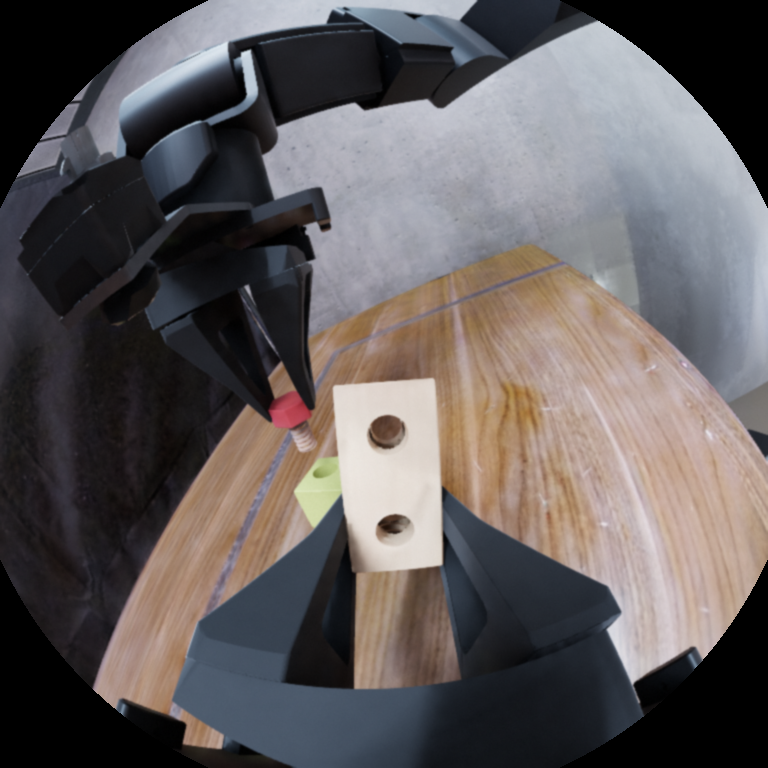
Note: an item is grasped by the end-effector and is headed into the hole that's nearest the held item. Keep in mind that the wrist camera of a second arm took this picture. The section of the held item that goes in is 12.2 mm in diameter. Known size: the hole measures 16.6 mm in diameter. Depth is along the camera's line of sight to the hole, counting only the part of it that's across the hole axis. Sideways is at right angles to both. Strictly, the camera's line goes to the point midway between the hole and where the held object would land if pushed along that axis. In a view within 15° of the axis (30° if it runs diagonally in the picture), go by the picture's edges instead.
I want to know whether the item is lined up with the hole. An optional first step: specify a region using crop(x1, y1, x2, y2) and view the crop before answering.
crop(240, 350, 400, 510)
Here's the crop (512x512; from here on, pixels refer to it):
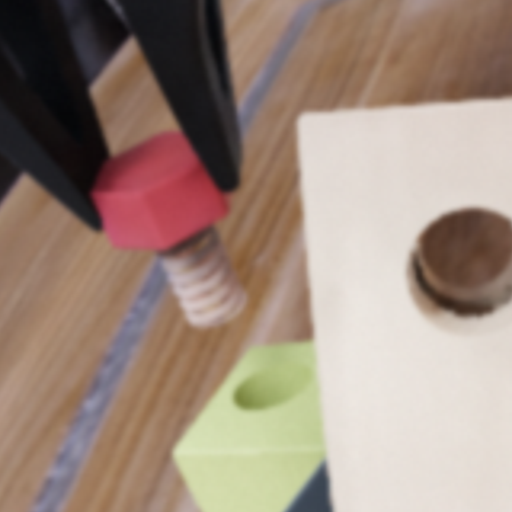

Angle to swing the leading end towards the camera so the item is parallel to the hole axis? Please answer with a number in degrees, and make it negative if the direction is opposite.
+8

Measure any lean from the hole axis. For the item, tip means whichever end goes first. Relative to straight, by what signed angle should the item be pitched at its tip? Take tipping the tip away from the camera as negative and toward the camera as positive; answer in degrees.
+8°

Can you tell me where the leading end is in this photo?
(218, 311)

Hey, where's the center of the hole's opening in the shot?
(272, 385)

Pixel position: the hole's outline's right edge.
(310, 369)

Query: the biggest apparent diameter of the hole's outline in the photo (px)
83

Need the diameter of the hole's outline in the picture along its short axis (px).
39

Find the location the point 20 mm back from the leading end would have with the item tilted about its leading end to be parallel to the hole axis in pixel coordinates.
(181, 216)

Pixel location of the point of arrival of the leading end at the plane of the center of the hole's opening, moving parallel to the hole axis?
(253, 391)
